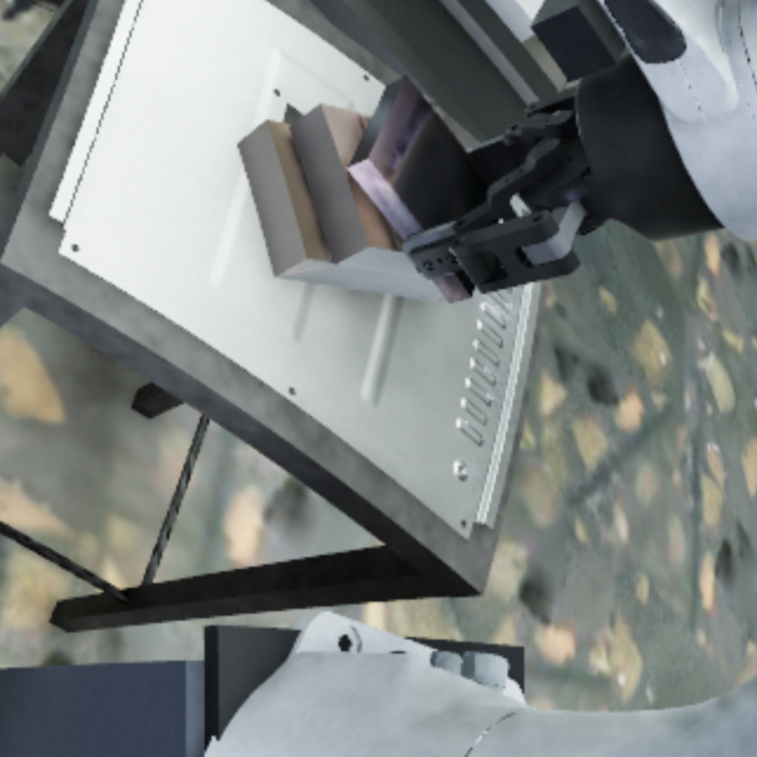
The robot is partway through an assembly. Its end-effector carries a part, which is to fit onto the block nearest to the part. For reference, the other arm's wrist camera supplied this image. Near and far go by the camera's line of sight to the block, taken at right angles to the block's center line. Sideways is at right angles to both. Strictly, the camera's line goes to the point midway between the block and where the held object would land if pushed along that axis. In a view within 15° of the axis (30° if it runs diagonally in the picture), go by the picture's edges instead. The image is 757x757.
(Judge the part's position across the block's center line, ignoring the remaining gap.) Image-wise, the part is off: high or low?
Low

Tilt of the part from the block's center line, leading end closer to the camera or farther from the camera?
Closer

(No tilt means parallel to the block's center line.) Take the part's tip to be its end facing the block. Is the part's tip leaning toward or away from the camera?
It's leaning toward the camera.

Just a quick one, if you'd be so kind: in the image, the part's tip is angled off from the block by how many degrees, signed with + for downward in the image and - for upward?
-5°

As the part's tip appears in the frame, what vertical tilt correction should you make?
Tip tilted down

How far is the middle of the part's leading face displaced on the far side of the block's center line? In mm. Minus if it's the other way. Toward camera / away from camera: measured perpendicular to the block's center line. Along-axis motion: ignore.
0.9
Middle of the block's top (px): (408, 186)
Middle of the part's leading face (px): (420, 191)
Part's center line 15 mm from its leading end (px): (440, 183)
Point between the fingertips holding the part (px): (439, 215)
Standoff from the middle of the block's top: 4.1 mm
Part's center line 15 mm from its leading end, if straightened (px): (438, 181)
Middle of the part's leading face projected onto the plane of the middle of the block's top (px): (415, 194)
